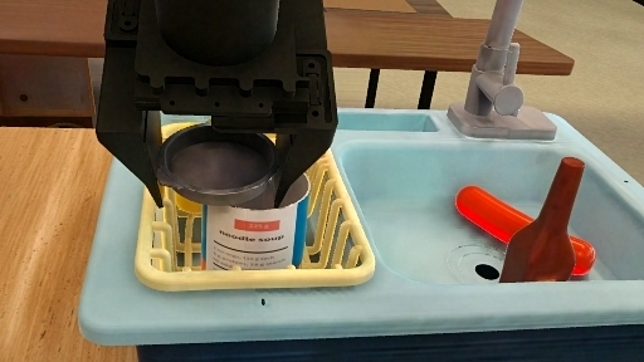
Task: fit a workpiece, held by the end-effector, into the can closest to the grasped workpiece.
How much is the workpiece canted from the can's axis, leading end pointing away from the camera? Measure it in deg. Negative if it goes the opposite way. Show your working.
If it were straight, the workpiece would be seen about 60° from end-on
It's seen about 52° from end-on
Its rear end leans 60 - 52 = 8° toward the camera, so its leading end points away from the camera
Answer: 8
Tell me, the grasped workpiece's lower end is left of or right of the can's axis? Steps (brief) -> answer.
Leading end at (219, 171), can at (257, 181)
Gap along the axis ≈ 6.2 mm
Pushed straight in, it lands at (219, 181)
Its miss has a component of 37.7 px left
Scale that way ≈ 1.76 px/mm
Offset = 37.7 / 1.76 = 21.4 mm
Answer: Left
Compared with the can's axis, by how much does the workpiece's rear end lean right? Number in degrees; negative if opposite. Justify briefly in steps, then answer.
Leading end at (219, 171)
10 mm back along its center line: (219, 157)
If it were straight, that would be at (220, 156)
The difference has a component of 0.2 px left
At about 1.82 px/mm, that's 0.2 / 1.82 = 0.1 mm
Its rear end leans asin(0.1 / 10) = 1° that way, so its leading end points right
Answer: -1
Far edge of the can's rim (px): (257, 156)
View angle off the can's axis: 59°
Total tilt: 8°
